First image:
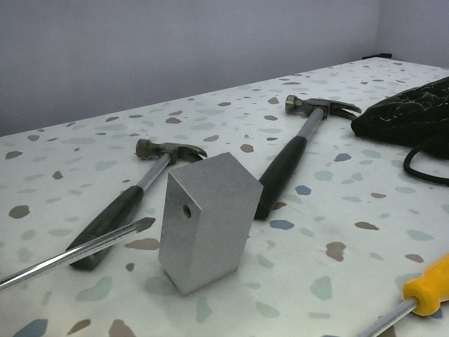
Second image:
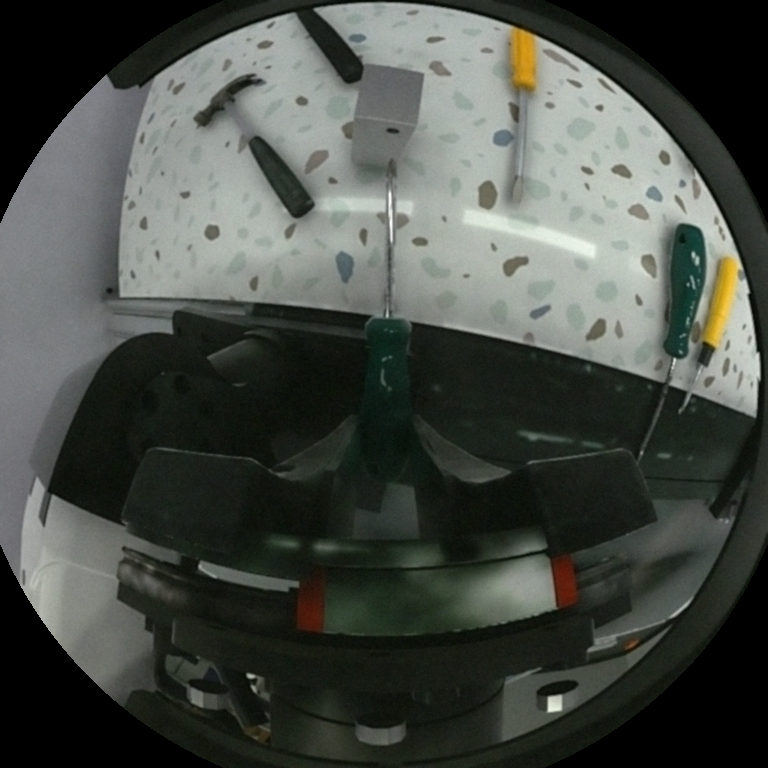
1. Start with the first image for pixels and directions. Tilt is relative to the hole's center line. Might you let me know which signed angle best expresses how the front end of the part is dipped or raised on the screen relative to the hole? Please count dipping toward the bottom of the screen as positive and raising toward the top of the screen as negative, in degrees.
-3.1°

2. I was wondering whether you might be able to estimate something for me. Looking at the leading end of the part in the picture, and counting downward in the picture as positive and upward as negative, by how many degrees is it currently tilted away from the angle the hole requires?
-3.1°

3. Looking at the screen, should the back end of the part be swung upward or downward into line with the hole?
upward

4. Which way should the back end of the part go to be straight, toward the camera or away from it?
Away from the camera, by 5.3°.

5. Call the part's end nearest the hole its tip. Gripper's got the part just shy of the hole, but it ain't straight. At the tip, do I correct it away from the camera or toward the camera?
Toward

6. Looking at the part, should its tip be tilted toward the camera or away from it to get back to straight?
toward

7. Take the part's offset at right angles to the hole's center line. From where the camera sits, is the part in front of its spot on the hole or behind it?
in front

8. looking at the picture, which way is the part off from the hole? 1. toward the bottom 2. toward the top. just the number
2

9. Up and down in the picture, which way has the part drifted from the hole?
Up
